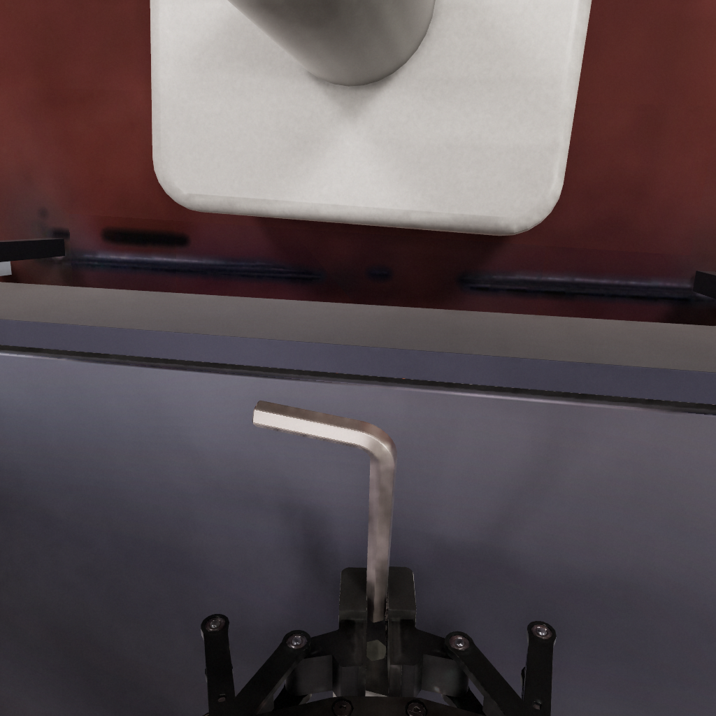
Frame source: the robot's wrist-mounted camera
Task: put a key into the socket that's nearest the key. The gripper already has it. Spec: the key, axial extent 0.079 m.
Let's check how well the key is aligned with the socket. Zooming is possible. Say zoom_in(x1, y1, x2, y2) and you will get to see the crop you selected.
zoom_in(270, 500, 470, 700)
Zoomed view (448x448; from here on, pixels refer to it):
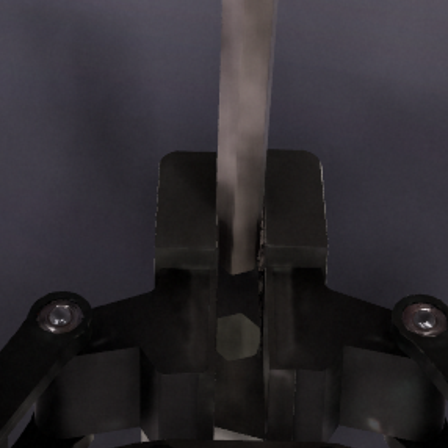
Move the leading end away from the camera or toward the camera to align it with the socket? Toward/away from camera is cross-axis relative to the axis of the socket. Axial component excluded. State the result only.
toward
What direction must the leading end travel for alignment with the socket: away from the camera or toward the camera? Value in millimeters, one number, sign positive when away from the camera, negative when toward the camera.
-5
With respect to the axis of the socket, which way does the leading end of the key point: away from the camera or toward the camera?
away
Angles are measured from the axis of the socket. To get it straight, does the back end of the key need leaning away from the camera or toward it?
Away from the camera
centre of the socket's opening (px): (235, 336)
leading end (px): (237, 254)
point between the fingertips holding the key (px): (237, 198)
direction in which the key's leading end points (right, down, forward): [-0.01, 0.77, 0.64]
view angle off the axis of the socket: 37°
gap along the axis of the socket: 9 mm
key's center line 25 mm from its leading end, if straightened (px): (241, 112)
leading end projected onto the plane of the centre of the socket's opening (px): (235, 301)
